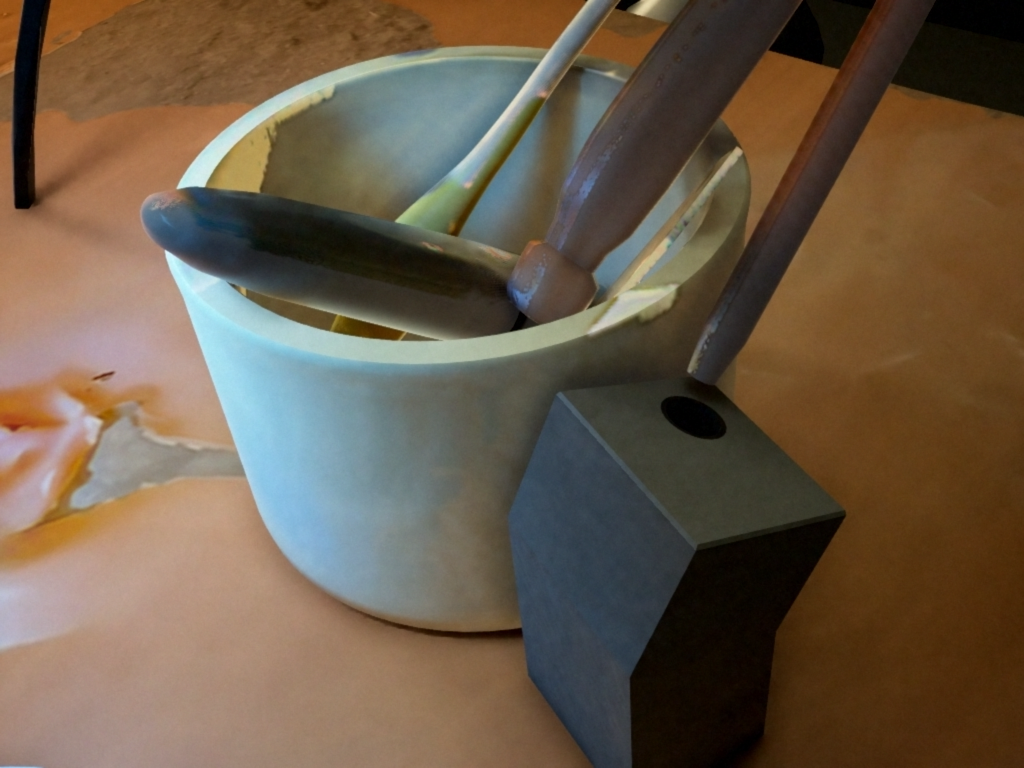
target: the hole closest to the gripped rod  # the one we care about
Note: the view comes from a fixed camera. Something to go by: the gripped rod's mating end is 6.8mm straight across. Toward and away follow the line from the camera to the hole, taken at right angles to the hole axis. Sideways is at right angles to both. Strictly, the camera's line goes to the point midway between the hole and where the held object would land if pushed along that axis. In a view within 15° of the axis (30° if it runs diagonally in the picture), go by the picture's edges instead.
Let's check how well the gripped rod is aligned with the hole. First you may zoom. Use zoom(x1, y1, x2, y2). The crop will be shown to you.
zoom(530, 160, 850, 480)
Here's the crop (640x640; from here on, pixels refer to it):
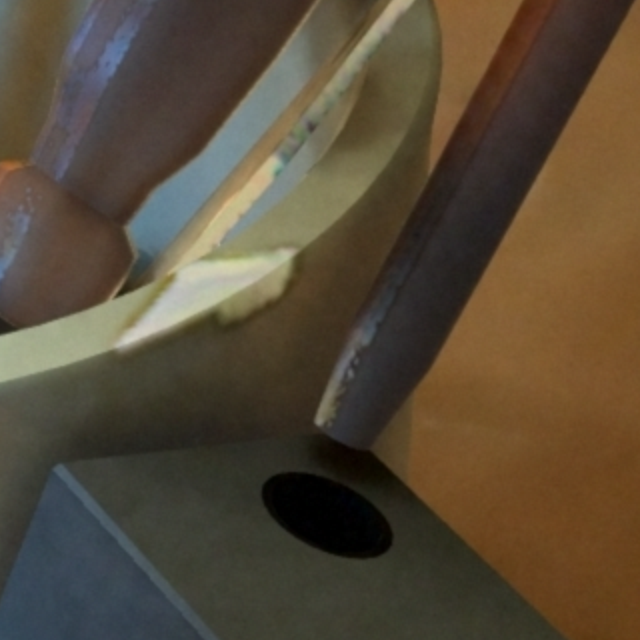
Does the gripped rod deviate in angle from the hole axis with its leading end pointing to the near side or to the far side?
Near side
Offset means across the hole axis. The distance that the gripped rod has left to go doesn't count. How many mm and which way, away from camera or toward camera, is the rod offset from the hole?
8 mm away from the camera.
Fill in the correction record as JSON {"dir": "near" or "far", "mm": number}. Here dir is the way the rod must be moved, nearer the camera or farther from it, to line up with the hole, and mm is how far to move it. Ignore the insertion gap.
{"dir": "near", "mm": 8}
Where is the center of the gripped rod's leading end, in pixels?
(343, 433)
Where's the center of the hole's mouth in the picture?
(327, 514)
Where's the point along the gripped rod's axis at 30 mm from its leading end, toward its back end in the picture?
(536, 77)
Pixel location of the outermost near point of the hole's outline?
(314, 541)
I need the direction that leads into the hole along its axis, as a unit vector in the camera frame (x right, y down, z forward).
[-0.29, 0.80, 0.52]
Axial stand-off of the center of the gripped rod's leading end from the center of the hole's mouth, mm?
2 mm
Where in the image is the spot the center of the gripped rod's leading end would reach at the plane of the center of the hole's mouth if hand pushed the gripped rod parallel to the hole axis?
(331, 458)
